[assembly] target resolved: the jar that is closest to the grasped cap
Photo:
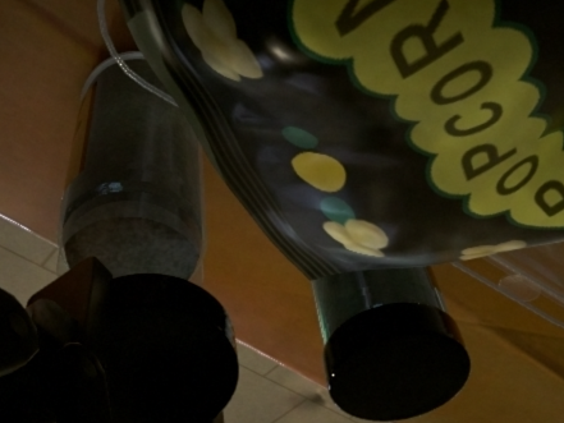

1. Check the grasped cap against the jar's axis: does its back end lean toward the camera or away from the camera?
toward
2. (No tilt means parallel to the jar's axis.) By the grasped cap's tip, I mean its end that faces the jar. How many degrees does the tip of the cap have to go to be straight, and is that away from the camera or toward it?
8°, toward the camera
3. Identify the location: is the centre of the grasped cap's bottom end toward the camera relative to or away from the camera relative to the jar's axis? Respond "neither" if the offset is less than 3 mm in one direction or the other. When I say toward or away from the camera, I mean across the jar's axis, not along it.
away
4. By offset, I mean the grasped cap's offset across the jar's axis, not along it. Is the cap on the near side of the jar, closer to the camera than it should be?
No
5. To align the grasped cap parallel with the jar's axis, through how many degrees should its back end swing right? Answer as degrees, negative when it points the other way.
-1
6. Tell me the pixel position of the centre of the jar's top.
(131, 255)
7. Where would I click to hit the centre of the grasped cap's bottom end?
(148, 344)
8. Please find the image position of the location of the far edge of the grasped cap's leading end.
(144, 406)
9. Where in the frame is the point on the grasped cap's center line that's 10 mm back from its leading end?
(148, 370)
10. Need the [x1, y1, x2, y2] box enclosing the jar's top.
[65, 201, 197, 302]
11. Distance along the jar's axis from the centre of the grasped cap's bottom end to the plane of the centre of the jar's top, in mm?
27.5 mm
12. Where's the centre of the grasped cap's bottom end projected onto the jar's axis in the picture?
(127, 327)
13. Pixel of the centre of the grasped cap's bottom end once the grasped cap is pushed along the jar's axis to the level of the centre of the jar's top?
(150, 272)
